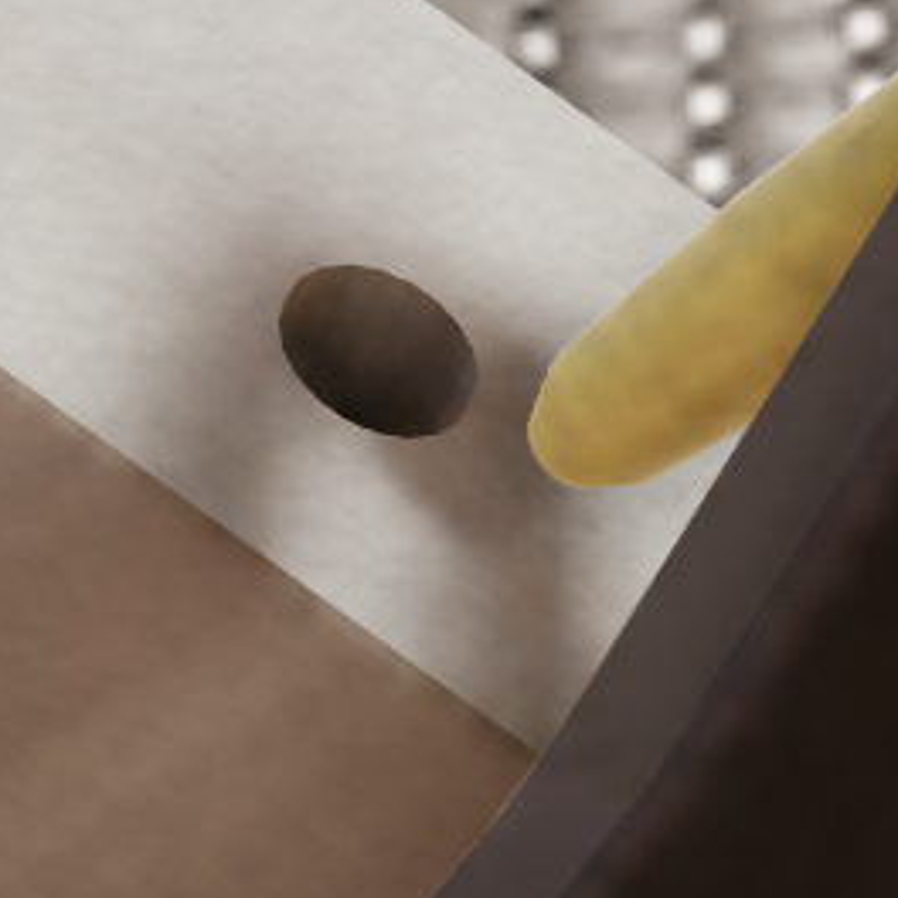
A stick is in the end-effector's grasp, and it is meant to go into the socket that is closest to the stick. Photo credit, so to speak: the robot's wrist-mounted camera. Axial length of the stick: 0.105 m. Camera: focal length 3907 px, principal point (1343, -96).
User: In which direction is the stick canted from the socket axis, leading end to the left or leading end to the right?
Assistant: left

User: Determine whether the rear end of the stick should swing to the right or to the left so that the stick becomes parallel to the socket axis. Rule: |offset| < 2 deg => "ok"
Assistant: left

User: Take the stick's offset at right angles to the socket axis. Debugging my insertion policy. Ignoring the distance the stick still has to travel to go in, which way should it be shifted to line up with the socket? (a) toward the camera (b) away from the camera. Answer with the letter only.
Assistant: b

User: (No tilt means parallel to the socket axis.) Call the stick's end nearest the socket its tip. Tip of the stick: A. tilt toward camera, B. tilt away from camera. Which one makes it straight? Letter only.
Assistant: A
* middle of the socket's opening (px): (379, 350)
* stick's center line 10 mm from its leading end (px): (713, 340)
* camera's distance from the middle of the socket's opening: 14.0 cm
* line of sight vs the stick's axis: 32.9 deg
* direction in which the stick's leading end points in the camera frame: [-0.59, 0.42, 0.69]
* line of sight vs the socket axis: 36.6 deg
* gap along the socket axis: 6 mm
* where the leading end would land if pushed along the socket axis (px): (510, 542)
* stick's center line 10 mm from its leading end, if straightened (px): (666, 277)
